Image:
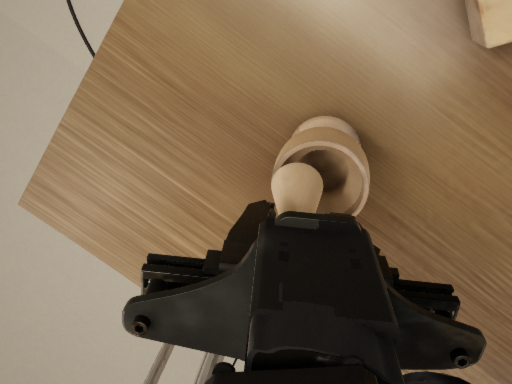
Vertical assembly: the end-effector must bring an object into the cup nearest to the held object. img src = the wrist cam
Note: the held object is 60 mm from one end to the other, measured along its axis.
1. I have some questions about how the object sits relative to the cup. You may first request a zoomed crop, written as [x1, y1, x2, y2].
[170, 40, 430, 300]
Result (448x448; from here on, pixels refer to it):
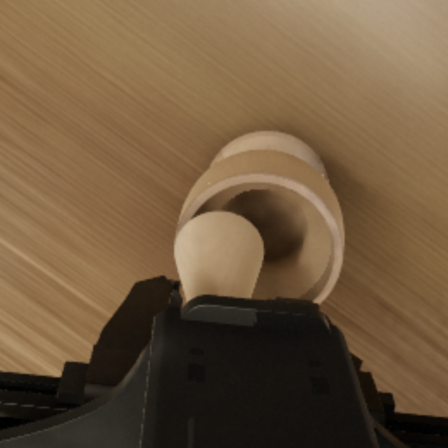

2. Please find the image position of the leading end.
(218, 251)

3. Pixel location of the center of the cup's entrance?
(257, 253)

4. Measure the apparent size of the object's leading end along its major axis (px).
90 px

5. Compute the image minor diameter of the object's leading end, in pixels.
79 px

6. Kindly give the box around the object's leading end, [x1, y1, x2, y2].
[174, 210, 264, 290]

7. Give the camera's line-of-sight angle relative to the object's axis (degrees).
27.0 degrees

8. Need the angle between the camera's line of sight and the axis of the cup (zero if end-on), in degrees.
22.8 degrees

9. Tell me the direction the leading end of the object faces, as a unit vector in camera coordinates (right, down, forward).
[0.08, -0.47, 0.88]

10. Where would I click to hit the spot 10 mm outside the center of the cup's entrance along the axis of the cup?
(255, 267)

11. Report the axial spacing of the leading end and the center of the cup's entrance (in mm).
3.6 mm

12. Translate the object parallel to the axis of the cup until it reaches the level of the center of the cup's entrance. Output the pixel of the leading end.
(220, 246)

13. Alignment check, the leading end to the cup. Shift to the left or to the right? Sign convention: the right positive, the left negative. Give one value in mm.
10.7

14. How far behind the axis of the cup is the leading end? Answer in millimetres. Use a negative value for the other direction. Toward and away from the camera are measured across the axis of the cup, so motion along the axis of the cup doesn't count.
-0.2

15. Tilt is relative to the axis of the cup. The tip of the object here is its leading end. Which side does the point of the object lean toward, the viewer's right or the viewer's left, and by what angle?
The viewer's left, 5.2°

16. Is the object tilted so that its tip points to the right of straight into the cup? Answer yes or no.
no

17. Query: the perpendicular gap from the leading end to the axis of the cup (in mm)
10.7 mm
